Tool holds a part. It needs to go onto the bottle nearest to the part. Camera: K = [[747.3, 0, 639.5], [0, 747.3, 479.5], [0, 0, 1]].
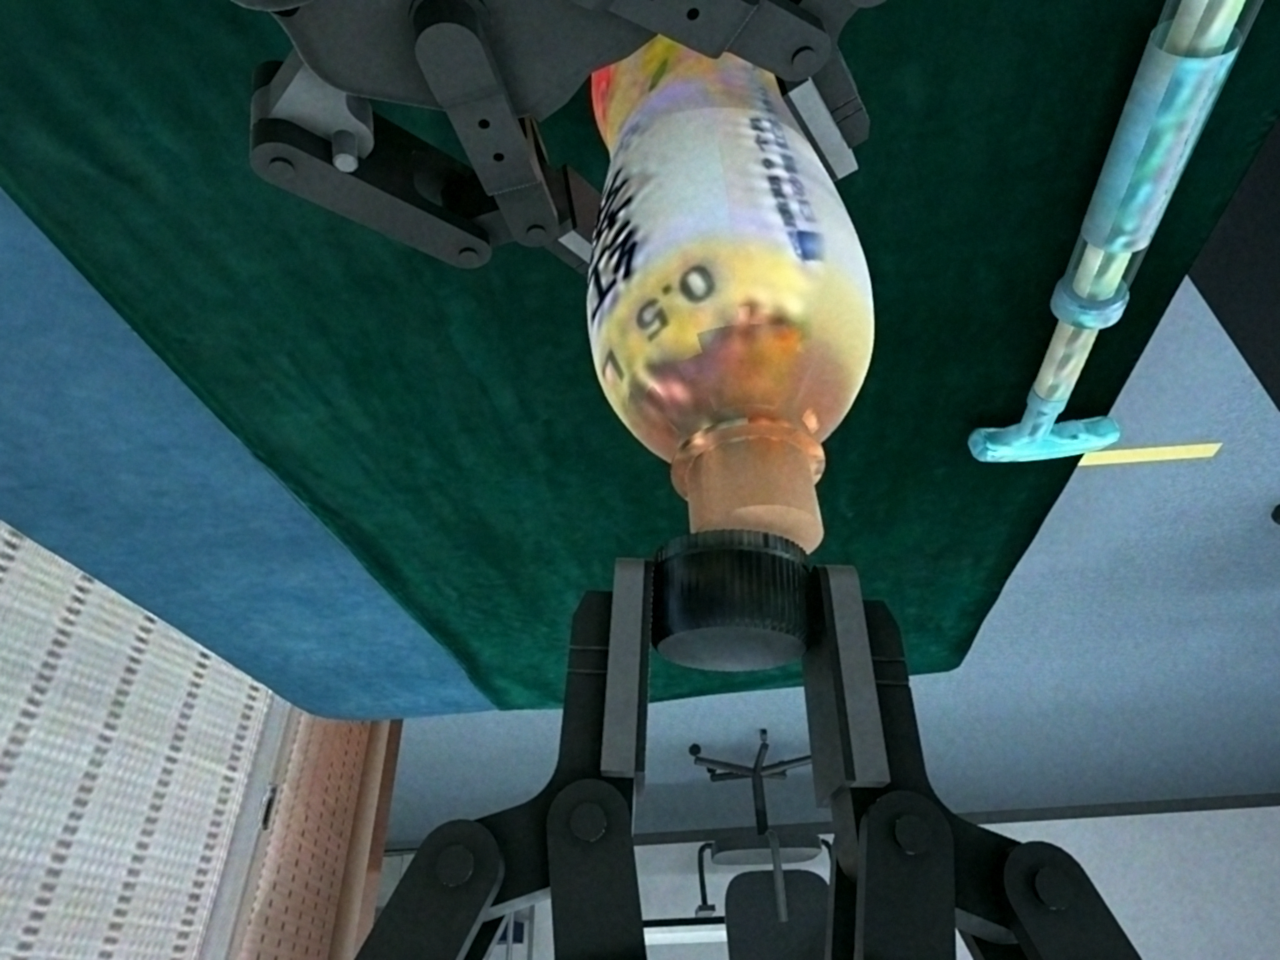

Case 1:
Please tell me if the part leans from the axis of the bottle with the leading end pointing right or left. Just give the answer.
Right
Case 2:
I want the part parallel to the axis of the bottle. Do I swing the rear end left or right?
Right
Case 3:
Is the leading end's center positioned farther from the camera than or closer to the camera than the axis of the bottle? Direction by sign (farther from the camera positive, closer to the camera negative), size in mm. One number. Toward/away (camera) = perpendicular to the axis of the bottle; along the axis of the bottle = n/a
+3
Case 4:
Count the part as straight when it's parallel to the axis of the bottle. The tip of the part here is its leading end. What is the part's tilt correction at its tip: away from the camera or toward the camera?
The tip needs 4.4° away from the camera.
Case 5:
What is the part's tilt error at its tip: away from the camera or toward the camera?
The tip is off by 4.4° toward the camera.
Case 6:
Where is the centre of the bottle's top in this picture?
(757, 540)
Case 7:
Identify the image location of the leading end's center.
(728, 563)
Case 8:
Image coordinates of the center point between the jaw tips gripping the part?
(731, 614)
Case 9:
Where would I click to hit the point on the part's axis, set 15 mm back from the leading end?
(730, 639)
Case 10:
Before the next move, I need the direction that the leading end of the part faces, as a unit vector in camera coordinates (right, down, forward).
[0.04, -0.87, 0.50]
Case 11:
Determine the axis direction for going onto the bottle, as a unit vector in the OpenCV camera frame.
[-0.03, -0.82, 0.57]
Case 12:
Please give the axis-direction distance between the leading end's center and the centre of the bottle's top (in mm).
3 mm
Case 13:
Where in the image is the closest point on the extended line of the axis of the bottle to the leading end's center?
(758, 552)
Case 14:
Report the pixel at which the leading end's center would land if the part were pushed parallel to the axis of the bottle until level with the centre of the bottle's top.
(727, 551)
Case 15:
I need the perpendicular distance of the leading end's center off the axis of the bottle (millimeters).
7 mm
